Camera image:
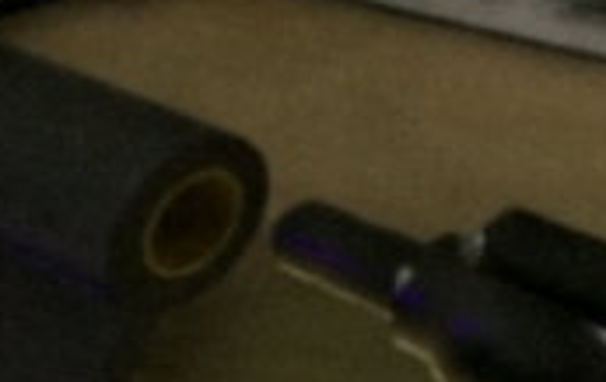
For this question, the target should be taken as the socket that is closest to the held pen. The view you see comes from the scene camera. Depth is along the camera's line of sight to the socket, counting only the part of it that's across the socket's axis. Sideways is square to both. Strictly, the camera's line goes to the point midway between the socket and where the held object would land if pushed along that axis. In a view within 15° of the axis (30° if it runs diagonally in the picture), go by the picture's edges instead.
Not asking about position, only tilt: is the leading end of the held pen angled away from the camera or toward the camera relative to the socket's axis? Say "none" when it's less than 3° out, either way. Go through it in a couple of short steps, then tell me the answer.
If it were straight, the held pen would be seen about 55° from end-on
It's seen about 55° from end-on
Its back end leans 55 - 55 = 0°
Answer: none
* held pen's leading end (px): (289, 227)
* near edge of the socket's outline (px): (162, 209)
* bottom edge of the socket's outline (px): (165, 269)
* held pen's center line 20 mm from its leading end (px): (495, 317)
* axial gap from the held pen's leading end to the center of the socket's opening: 7.5 mm
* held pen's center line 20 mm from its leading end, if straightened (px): (496, 315)
